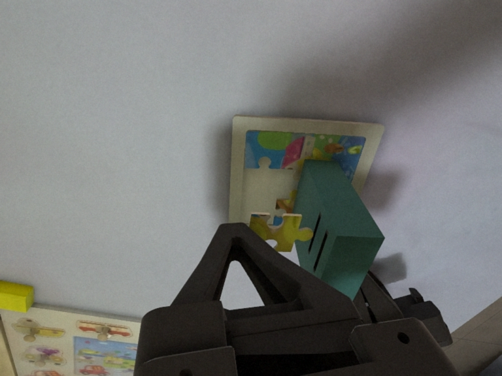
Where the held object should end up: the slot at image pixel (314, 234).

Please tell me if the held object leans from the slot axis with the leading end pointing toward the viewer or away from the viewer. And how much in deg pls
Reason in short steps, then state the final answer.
If it were straight, the held object would be seen about 72° from end-on
It's seen about 68° from end-on
Its tail end leans 72 - 68 = 4° toward the viewer, so its leading end points away from the viewer
Answer: away, 4 deg
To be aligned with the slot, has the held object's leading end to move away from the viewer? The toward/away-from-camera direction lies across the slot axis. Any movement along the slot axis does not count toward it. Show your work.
Leading end at (312, 234), slot at (314, 234)
Gap along the axis ≈ 3.8 mm
Pushed straight in, it lands at (318, 234)
Its miss has a component of 4.5 px toward the viewer
Scale that way ≈ 0.53 px/mm
Offset = 4.5 / 0.53 = 8.5 mm
Answer: yes
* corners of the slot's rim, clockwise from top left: (319, 214), (320, 217), (309, 253), (308, 249)
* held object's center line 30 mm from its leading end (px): (263, 232)
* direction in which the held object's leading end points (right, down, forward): [0.99, 0.06, 0.15]
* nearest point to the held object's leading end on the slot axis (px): (308, 234)
